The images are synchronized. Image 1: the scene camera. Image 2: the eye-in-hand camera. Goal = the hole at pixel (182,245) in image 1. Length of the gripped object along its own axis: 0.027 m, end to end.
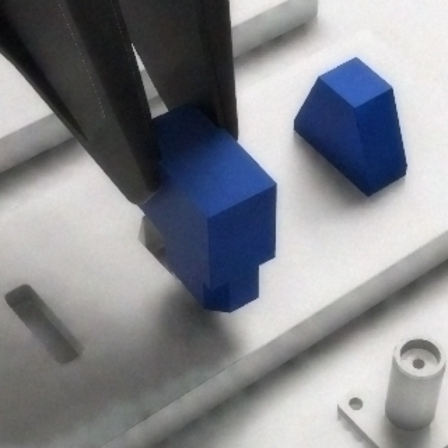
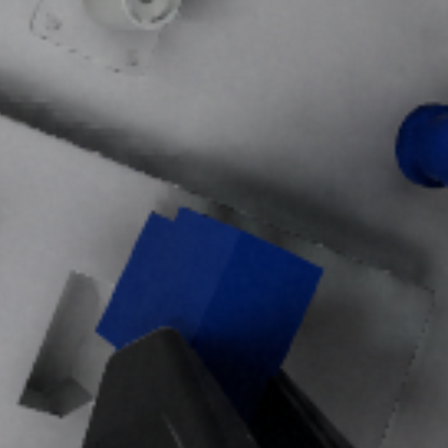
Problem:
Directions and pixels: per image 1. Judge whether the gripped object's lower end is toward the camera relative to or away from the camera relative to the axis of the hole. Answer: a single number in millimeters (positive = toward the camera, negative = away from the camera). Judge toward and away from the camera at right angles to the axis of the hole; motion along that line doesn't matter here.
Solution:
+11.5
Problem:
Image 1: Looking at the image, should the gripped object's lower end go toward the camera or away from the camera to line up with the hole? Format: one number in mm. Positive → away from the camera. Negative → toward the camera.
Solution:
+11.5
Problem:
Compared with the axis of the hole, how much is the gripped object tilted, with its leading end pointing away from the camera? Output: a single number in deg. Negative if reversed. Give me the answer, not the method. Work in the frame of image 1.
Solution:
0
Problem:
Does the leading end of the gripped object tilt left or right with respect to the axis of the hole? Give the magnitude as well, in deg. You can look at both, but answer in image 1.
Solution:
0°
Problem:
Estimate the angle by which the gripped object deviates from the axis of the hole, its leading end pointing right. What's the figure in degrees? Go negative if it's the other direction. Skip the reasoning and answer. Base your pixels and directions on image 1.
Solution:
0
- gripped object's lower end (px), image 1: [207, 274]
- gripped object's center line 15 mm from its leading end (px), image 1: [204, 211]
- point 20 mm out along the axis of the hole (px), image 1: [177, 162]
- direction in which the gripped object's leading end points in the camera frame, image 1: [-0.06, 0.61, 0.79]
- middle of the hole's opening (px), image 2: [79, 347]
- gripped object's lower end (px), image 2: [149, 282]
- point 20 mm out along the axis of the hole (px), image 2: [135, 394]
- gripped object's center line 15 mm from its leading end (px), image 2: [198, 311]
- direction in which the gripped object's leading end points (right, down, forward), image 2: [-0.43, -0.11, 0.90]
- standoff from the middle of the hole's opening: 6.0 mm
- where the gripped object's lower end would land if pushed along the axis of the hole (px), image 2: [132, 273]
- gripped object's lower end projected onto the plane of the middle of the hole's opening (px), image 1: [208, 298]
